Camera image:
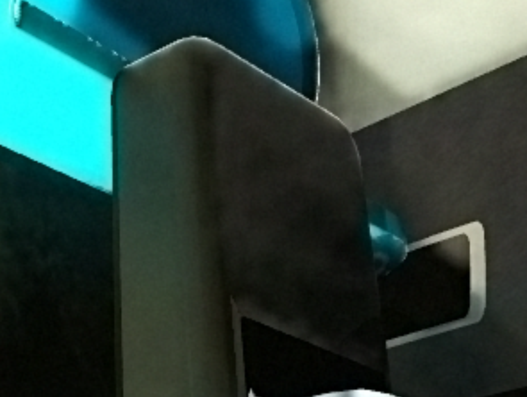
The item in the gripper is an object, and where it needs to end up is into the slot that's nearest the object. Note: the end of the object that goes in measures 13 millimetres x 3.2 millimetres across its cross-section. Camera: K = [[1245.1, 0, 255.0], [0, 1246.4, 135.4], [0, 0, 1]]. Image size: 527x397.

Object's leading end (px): x=373, y=266
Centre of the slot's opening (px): x=395, y=296
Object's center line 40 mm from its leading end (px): x=91, y=124
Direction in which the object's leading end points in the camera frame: [0.59, 0.34, 0.73]
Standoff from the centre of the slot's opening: 4.5 mm
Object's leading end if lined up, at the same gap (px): x=364, y=281
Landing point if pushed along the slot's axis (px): x=403, y=282
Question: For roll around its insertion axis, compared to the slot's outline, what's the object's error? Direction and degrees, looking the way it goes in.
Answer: Counterclockwise 7°
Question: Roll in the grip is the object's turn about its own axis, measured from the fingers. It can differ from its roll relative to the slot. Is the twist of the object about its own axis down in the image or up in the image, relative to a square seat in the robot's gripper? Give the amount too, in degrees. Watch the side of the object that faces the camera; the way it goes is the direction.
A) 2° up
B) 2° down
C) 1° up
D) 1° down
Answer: A
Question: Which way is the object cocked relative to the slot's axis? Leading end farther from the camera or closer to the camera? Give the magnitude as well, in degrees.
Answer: Farther, 13°
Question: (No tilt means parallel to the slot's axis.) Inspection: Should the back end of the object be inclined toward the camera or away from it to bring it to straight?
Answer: The back end should be inclined 13° away from the camera.
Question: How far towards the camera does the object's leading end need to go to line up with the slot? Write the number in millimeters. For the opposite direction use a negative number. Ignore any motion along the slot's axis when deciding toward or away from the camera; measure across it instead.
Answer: -0.2
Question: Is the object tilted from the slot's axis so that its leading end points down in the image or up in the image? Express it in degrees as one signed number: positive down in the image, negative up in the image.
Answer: -1
